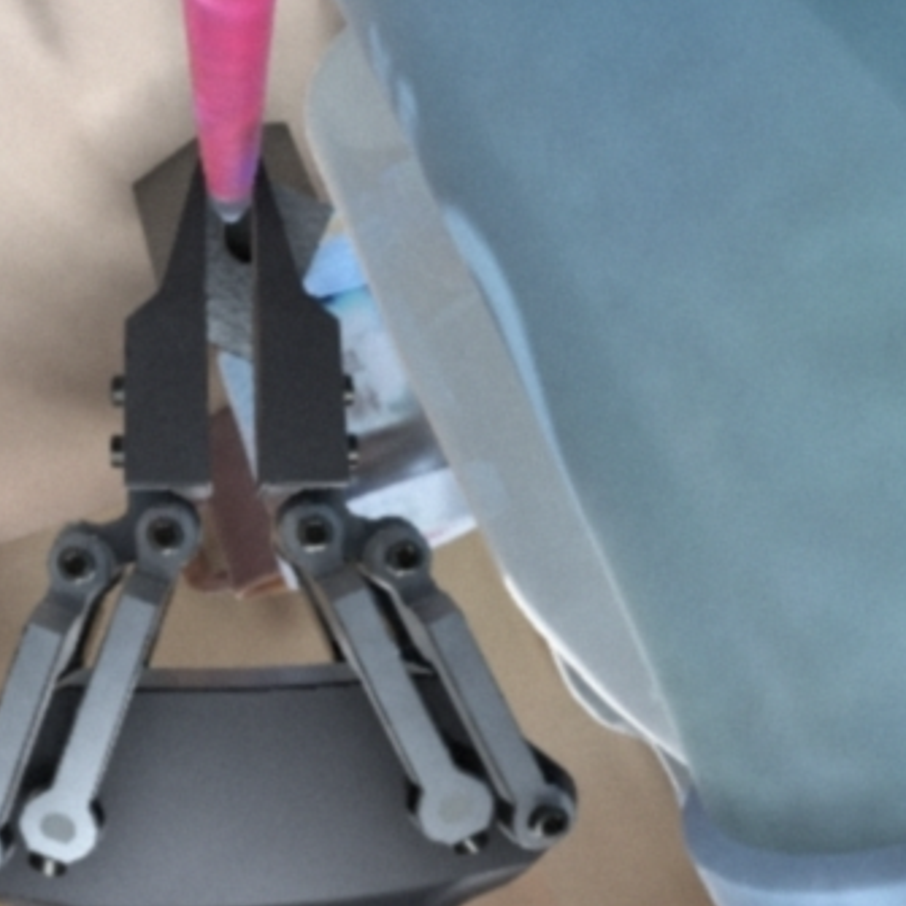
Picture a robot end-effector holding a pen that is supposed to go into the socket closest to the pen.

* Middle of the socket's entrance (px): (252,230)
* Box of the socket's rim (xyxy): [220, 198, 284, 263]
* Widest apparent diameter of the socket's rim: 65 px
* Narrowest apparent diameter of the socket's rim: 63 px
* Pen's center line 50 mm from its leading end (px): (229,140)

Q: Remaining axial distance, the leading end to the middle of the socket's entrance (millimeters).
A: Unclear from nearly end-on: about 0 to 13 mm. A side view would settle it.
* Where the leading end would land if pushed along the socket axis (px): (231,213)
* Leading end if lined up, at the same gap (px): (252,230)

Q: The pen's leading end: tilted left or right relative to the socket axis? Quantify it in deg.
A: Left, 1°

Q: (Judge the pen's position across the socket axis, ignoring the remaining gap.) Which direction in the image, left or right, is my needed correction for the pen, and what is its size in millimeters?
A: Right, 4.9 mm

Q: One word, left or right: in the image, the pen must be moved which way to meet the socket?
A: right

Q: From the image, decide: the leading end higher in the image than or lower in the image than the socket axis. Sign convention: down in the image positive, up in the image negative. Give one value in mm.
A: -3.9

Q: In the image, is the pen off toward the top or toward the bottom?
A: Top

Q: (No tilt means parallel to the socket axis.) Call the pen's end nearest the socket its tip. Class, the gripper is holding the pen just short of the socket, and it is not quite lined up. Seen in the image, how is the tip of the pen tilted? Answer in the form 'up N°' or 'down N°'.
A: down 9°

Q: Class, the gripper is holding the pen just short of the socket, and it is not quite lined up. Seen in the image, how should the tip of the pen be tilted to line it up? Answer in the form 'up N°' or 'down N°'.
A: up 9°
